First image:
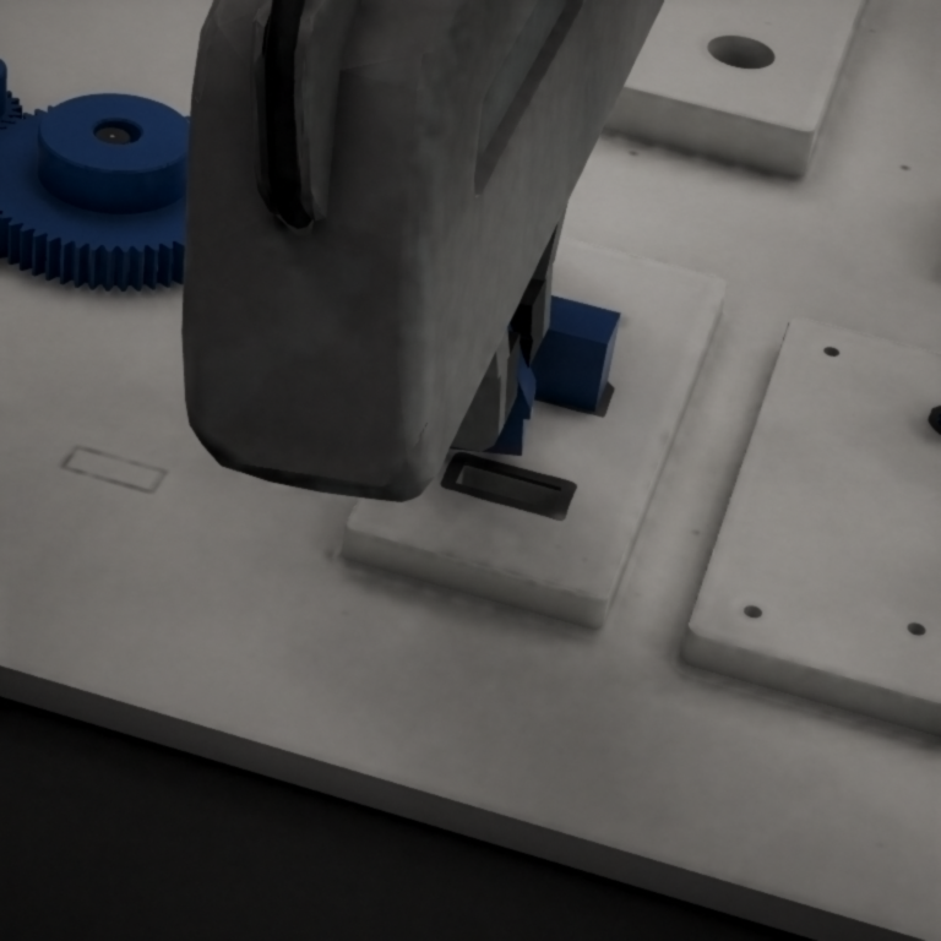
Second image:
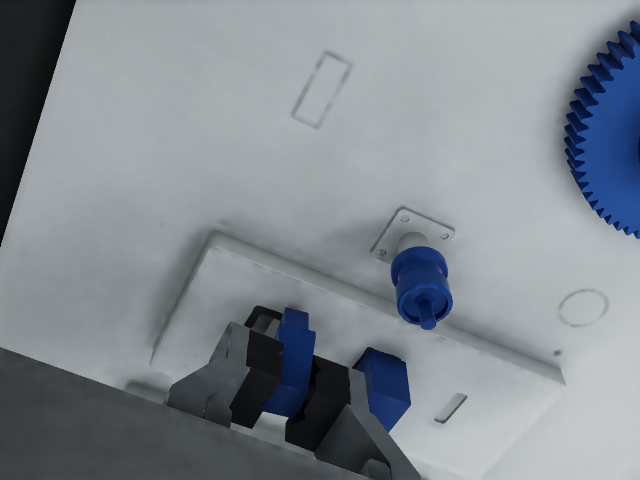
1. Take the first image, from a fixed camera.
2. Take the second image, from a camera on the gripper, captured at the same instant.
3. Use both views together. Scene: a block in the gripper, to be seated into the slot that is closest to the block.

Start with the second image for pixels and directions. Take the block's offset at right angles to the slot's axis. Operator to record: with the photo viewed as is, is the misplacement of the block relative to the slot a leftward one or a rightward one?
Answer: Rightward
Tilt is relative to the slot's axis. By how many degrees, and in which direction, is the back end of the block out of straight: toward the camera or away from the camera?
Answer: 6°, toward the camera
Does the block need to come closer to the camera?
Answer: No.
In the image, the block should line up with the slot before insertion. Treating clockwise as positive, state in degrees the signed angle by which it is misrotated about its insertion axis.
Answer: -9°
